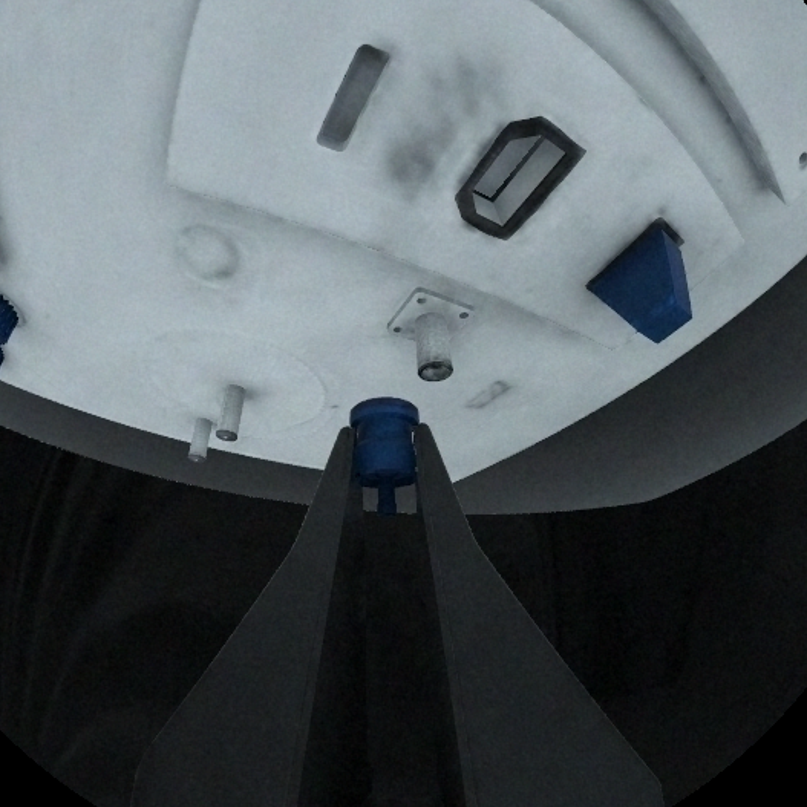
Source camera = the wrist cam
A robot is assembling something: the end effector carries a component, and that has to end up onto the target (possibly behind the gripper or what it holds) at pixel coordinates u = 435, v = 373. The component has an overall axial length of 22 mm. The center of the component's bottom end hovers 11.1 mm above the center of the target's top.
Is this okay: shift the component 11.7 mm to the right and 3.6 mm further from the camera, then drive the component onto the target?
Yes. It's already straight, so go ahead.
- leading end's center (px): [384, 412]
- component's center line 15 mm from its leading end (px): [386, 481]
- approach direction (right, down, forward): [-0.01, -0.81, 0.59]
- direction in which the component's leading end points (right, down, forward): [-0.02, -0.81, 0.59]
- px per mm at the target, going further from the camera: 2.3
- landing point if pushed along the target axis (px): [383, 367]
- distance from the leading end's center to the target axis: 12.3 mm
